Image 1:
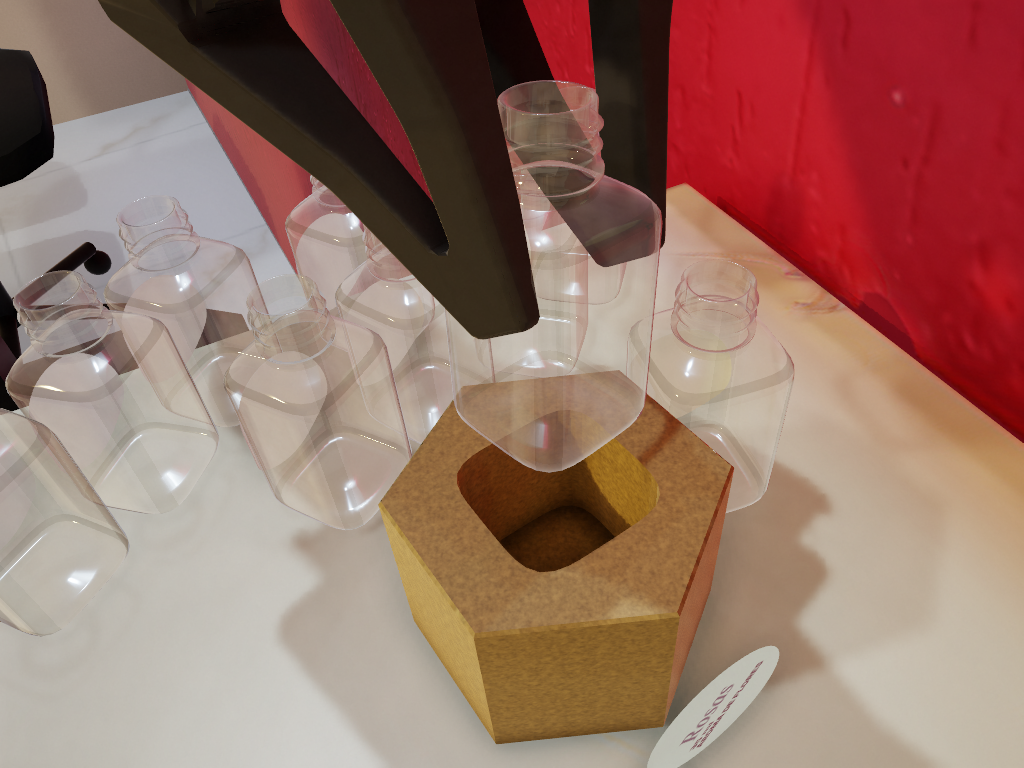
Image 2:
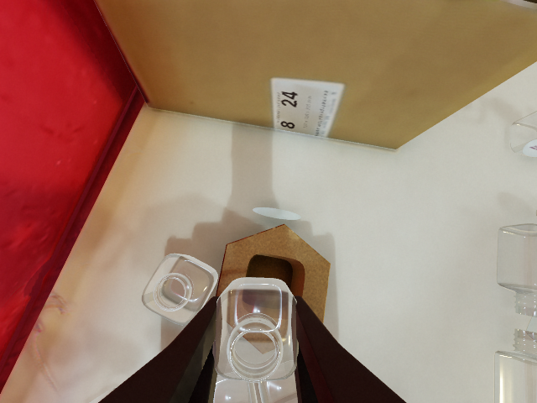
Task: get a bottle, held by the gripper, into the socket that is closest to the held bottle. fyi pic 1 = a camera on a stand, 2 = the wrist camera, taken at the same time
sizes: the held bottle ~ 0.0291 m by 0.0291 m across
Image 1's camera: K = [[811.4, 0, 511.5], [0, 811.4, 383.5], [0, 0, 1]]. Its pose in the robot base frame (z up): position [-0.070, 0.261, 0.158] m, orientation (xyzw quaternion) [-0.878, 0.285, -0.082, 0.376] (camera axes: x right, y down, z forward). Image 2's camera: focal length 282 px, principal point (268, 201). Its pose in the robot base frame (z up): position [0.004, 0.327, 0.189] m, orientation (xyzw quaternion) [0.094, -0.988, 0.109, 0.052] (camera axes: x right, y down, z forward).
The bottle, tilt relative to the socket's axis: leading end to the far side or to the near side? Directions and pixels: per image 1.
Near side
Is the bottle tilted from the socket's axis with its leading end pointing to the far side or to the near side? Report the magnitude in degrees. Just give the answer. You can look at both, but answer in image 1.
Near side, 6 deg
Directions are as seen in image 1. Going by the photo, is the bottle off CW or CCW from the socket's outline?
It's off 9° CCW.
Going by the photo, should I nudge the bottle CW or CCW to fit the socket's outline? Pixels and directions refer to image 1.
Nudge it 9° CW.
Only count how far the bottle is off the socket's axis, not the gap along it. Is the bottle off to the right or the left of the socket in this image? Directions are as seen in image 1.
The left
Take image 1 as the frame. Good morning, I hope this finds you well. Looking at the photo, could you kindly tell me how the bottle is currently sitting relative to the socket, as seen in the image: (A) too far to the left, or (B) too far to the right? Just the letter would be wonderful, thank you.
A
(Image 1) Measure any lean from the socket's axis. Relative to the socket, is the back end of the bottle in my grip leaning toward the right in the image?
Yes
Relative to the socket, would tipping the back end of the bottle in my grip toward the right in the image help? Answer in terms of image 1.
No
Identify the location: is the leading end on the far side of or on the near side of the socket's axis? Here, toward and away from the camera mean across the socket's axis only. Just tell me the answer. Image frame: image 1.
Far side
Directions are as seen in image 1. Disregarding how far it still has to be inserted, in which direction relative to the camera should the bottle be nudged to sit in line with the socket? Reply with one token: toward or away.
toward
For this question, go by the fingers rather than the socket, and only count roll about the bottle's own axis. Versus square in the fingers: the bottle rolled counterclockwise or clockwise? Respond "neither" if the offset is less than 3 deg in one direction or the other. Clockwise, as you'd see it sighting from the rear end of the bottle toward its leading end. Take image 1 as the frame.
neither
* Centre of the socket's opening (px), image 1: (556, 483)
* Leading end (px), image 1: (549, 413)
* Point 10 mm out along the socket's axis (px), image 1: (554, 447)
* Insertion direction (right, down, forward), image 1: [0.07, 0.71, 0.70]
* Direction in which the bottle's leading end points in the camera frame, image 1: [0.03, 0.78, 0.63]
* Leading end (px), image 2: (257, 308)
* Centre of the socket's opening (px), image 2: (274, 285)
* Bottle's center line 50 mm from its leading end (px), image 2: (255, 343)
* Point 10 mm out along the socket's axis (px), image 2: (277, 287)
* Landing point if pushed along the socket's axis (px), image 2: (257, 306)
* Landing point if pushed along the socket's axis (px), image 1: (550, 430)
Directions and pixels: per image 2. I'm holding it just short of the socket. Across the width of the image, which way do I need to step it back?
To the right.
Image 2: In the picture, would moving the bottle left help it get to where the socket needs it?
No
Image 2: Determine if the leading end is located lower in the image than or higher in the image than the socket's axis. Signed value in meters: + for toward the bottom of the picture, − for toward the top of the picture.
+0.010
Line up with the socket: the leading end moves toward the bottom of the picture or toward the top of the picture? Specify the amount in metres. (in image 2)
Up, 0.010 m
